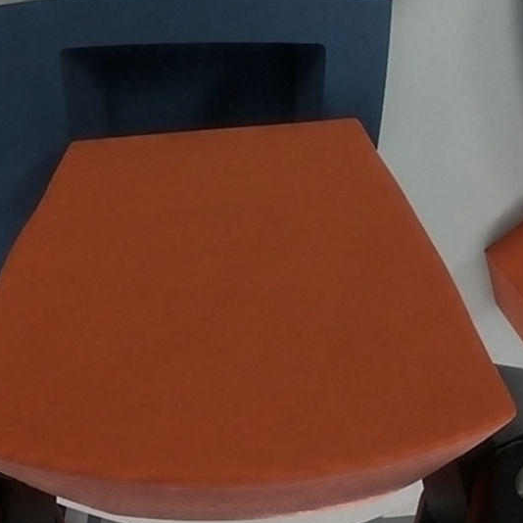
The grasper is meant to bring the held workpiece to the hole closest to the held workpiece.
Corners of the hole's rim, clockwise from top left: (58, 48), (326, 43), (305, 272), (96, 272)
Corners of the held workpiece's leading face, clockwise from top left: (70, 139), (357, 115), (333, 299), (137, 313)
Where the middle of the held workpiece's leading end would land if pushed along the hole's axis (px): (224, 223)

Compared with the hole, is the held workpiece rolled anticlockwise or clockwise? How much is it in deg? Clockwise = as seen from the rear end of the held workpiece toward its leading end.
Anticlockwise, 4.7°

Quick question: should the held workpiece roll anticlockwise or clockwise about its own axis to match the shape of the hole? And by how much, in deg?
Clockwise, 4.7°
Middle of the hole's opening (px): (193, 175)
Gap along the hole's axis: 6.8 mm
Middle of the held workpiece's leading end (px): (225, 239)

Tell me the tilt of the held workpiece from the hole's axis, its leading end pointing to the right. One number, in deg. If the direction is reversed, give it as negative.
-1.1

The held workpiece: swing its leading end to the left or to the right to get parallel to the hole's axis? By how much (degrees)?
Right, 1.1°

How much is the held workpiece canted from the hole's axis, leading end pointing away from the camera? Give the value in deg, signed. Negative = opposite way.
-9.5

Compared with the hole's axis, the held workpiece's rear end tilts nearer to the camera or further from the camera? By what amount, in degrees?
Further, 9.5°

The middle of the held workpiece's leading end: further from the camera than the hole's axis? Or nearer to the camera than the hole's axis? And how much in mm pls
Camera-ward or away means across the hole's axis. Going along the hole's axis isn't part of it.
Further, 13.5 mm

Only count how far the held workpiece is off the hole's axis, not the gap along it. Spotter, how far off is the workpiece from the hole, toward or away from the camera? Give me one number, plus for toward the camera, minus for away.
-13.5 mm
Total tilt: 9.6°
